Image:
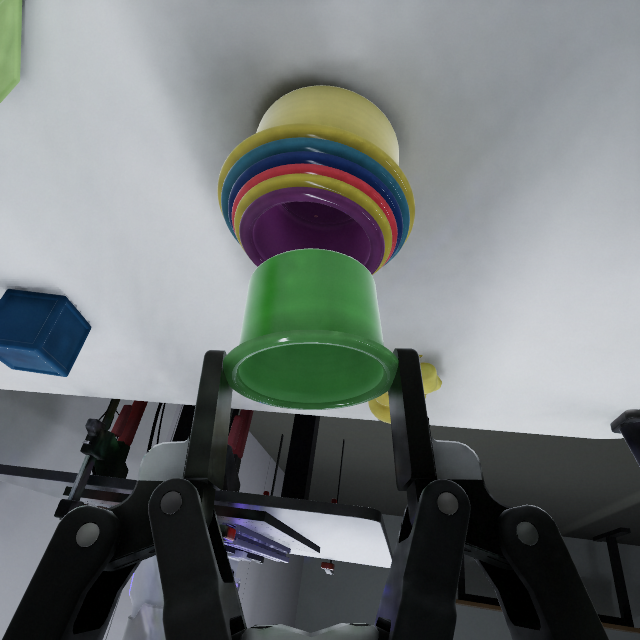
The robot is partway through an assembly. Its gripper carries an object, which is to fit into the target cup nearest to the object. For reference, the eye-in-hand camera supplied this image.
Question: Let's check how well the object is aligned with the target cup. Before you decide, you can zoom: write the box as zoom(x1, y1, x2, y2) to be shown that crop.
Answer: zoom(190, 150, 560, 520)
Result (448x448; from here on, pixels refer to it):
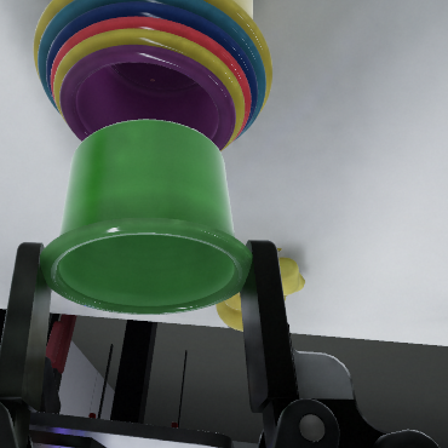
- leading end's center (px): (147, 164)
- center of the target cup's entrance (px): (146, 120)
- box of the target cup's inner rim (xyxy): [73, 63, 219, 164]
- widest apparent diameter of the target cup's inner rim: 148 px
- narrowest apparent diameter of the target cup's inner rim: 98 px
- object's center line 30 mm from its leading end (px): (147, 255)
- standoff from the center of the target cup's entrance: 24.5 mm
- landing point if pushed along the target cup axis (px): (159, 103)

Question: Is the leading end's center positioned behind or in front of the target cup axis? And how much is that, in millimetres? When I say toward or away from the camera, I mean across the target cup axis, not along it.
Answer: in front, 9.2 mm

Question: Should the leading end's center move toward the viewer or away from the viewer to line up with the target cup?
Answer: away

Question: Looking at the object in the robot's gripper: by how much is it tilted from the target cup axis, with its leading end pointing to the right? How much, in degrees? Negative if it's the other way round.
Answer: -8

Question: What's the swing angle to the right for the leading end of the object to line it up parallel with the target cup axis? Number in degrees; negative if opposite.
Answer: 8
